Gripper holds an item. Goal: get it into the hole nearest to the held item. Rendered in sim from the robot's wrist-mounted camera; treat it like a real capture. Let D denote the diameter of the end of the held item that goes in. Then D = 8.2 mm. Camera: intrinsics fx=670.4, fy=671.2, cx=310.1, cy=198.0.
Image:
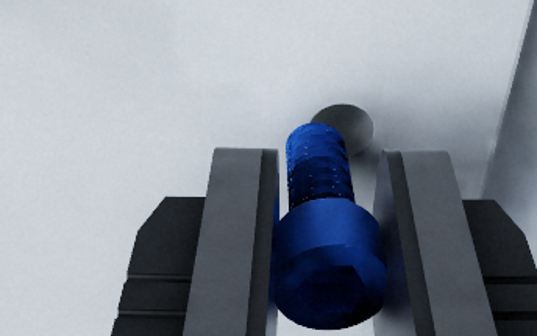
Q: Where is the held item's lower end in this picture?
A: (315, 146)
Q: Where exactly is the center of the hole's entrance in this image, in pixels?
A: (340, 132)
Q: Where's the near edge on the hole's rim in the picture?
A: (338, 105)
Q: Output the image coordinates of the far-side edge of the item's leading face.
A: (318, 171)
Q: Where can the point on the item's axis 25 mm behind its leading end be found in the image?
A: (329, 269)
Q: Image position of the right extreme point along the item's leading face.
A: (345, 142)
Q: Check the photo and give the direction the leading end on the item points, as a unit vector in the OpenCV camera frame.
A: [-0.06, -0.60, 0.80]
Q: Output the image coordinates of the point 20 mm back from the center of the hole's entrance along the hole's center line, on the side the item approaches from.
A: (354, 233)
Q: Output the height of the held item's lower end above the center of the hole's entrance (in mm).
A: 2 mm
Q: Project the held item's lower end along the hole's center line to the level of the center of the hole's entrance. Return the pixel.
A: (314, 139)
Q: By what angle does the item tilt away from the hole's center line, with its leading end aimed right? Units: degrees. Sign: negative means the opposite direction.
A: -1
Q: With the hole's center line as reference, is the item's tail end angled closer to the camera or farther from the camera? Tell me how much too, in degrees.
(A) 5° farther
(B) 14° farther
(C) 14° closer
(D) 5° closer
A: D
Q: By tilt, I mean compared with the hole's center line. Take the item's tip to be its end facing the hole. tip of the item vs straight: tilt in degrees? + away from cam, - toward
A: +5°
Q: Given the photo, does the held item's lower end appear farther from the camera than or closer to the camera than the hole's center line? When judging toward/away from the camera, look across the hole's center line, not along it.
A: farther
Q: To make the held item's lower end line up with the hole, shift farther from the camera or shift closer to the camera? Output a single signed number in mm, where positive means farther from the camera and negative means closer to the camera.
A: -1
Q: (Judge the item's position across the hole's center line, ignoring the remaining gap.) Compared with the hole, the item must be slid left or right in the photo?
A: Right
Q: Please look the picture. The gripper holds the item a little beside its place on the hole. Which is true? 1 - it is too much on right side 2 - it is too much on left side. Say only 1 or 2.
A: 2
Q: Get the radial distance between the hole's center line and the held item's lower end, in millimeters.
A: 4 mm
